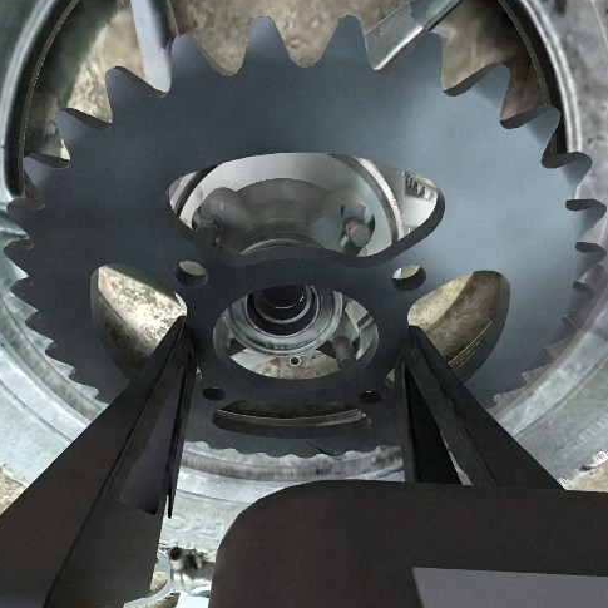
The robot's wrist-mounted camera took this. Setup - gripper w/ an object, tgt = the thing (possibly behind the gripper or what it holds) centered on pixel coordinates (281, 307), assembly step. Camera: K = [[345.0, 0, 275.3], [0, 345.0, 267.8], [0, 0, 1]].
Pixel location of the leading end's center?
(294, 333)
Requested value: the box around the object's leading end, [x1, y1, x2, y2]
[16, 18, 593, 448]
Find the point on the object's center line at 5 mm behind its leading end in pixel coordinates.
(294, 344)
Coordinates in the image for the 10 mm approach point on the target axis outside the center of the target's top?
(281, 319)
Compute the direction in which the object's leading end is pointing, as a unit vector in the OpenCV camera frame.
[0.02, -0.62, 0.78]
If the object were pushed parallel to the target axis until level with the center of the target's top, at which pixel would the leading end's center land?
(292, 300)
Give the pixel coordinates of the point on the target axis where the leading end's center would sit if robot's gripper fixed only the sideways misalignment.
(281, 341)
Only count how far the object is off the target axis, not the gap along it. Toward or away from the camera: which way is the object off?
Toward the camera
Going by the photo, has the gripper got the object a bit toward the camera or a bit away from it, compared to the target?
A bit toward the camera, 3.7 mm.
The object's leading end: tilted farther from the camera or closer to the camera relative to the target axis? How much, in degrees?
16 degrees closer
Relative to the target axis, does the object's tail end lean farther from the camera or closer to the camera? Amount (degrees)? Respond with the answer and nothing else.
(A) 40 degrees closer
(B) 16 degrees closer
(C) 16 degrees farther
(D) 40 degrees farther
C
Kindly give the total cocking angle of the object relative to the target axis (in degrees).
17
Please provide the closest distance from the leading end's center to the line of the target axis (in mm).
6.2
